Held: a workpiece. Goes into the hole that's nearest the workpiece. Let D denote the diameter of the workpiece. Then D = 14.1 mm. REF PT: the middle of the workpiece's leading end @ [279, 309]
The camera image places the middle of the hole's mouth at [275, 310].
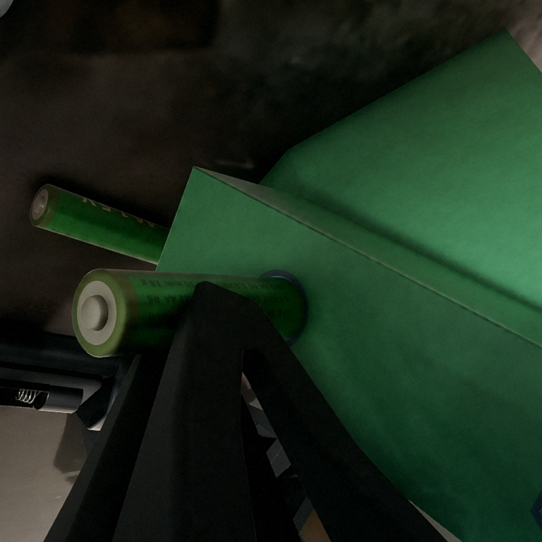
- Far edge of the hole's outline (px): [249, 309]
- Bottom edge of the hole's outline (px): [274, 344]
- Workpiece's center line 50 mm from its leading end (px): [89, 313]
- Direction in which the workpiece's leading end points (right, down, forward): [0.61, 0.04, 0.79]
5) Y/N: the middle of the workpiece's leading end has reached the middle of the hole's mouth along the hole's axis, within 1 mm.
Yes
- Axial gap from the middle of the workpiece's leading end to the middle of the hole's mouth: 0.4 mm
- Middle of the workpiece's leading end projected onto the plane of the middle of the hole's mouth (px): [280, 309]
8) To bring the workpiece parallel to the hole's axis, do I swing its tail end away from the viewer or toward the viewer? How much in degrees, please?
Away, 1°
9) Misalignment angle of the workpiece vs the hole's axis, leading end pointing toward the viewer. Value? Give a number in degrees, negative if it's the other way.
-1
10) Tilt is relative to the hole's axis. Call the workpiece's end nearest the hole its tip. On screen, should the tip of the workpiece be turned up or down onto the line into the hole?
down
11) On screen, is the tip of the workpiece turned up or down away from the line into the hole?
up
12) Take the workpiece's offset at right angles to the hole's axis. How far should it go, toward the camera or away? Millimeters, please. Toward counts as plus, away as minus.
-1.6 mm
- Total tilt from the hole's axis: 2°
